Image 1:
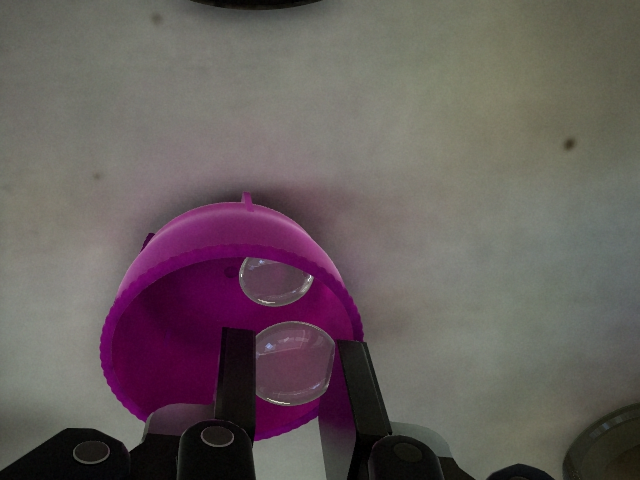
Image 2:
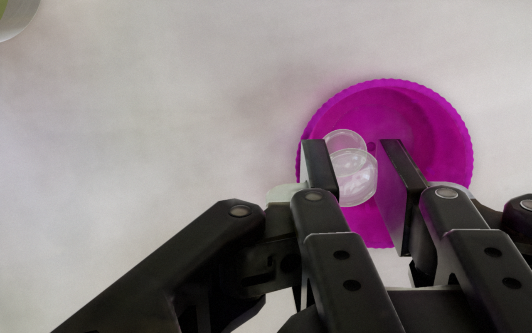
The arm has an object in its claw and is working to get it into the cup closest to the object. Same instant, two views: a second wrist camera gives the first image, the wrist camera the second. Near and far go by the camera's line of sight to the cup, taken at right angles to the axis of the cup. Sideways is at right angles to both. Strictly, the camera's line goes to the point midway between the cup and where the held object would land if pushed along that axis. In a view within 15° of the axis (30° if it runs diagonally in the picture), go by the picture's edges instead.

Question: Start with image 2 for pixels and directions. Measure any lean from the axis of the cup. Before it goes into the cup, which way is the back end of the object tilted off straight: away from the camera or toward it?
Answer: The back end is tilted 11° away from the camera.
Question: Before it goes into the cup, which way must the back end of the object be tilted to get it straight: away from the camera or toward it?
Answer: The back end must be tilted 11° toward the camera.
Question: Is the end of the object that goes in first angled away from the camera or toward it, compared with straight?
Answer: toward
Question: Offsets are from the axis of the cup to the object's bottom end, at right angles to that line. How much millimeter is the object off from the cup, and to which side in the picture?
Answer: 12 mm to the left
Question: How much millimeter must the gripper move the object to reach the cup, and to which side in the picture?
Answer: 12 mm to the right
